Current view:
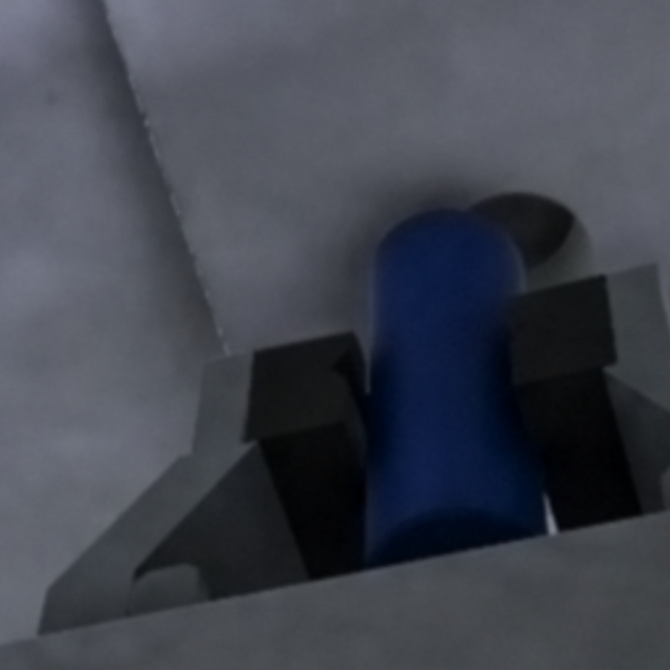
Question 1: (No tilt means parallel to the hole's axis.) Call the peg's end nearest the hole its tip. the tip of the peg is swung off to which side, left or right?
right
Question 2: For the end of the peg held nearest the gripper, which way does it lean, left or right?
left
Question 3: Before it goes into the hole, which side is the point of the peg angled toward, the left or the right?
It's angled toward the right.
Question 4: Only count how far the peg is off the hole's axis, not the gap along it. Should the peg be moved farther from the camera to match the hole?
Yes
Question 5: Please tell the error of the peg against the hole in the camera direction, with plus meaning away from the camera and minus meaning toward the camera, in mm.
-3.4 mm
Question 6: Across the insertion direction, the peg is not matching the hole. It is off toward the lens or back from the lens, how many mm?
Toward the lens, 3.4 mm.
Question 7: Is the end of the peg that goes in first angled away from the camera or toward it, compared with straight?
toward
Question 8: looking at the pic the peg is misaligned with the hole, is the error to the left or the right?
to the left
